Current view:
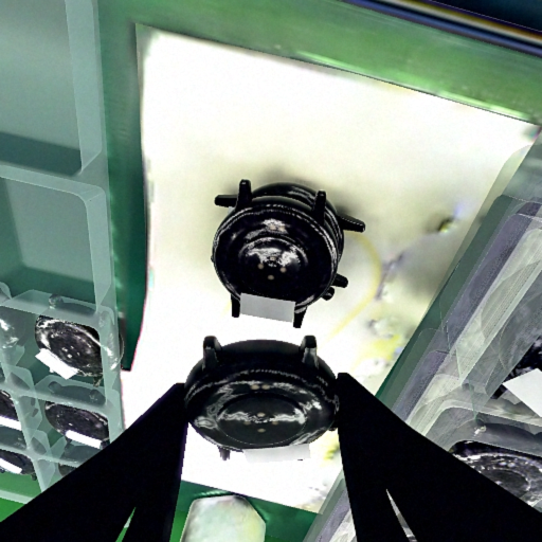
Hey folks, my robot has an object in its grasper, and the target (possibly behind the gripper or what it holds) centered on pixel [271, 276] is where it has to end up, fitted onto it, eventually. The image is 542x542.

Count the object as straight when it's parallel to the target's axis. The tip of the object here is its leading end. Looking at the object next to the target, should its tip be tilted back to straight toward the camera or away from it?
Its tip should be tilted back away from the camera.

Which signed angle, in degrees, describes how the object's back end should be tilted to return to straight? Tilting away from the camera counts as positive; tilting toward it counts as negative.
-3°

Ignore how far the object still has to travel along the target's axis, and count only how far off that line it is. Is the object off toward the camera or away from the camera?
away from the camera

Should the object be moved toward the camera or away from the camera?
toward the camera

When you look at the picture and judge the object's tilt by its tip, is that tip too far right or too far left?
The tip is too far left.

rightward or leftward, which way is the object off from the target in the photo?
rightward

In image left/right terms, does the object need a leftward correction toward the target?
Yes

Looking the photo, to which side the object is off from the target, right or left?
Right
